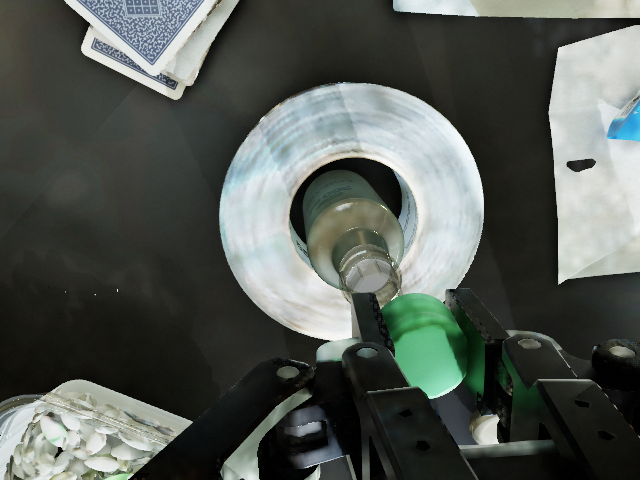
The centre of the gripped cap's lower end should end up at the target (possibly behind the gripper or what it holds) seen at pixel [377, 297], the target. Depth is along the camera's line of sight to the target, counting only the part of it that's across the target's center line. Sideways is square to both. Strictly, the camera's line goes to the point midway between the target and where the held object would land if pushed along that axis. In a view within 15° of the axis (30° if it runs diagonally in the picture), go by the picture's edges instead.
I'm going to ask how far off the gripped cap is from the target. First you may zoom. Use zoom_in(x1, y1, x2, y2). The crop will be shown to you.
zoom_in(320, 200, 500, 380)
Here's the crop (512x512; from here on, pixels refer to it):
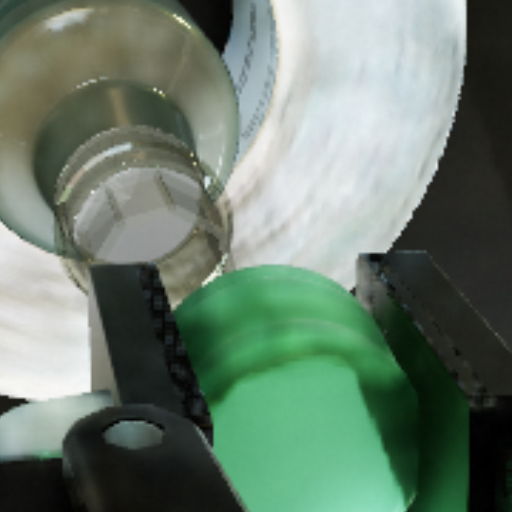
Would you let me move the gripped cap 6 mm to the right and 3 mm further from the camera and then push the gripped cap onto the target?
No. That move goes the wrong way. Tilt the gripped cap's back end 3 degrees nearer to the camera, pivoting on its leading end. Move the gripped cap 6 mm to the left and 3 mm further from the camera. Then push it straight on.
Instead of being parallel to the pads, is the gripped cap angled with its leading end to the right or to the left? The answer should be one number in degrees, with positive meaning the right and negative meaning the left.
0
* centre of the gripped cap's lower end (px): [263, 369]
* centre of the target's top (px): [163, 276]
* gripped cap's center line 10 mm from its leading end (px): [284, 417]
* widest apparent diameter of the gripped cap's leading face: 235 px
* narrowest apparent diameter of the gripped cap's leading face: 204 px
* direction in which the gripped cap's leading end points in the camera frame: [-0.05, -0.33, 0.94]
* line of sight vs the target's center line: 24 degrees
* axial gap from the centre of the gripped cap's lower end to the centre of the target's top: 39 mm
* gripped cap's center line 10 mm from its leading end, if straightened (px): [285, 412]
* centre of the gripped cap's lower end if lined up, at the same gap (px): [220, 413]
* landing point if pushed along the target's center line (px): [198, 240]
